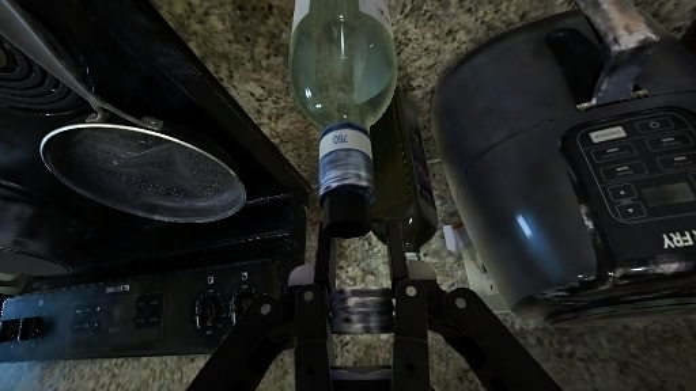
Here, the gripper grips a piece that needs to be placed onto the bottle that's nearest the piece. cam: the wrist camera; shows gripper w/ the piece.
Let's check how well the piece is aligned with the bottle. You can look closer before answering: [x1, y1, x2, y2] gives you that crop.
[260, 180, 440, 360]
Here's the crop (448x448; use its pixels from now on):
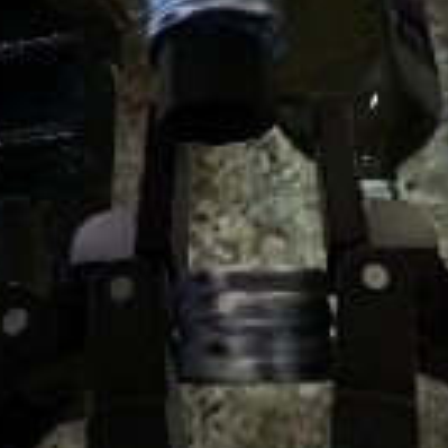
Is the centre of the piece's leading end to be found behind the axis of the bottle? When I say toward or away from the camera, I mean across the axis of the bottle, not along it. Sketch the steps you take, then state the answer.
Leading end at (251, 276), bottle at (218, 122)
Gap along the axis ≈ 27.2 mm
Pushed straight on, it lands at (245, 141)
Its miss has a component of 20.2 px away from the viewer
Scale that way ≈ 1.94 px/mm
Offset = 20.2 / 1.94 = 10.4 mm
So: Yes
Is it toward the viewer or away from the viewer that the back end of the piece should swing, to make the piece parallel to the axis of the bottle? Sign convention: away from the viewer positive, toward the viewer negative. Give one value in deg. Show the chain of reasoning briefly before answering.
If it were straight, the piece would be seen about 78° from end-on
It's seen about 82° from end-on
Its back end leans 82 - 78 = 4° away from the viewer, so its leading end points toward the viewer
So: -4
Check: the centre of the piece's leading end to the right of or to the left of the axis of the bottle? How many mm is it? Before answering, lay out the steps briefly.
Leading end at (251, 276), bottle at (218, 122)
Gap along the axis ≈ 27.2 mm
Pushed straight on, it lands at (245, 141)
Its miss has a component of 26.3 px to the right
Scale that way ≈ 4.92 px/mm
Offset = 26.3 / 4.92 = 5.3 mm
So: Right, 5.3 mm
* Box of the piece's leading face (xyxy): [174, 263, 329, 287]
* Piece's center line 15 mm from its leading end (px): (254, 363)
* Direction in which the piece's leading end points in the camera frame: [-0.02, -0.89, 0.45]
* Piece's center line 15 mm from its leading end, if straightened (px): (256, 363)
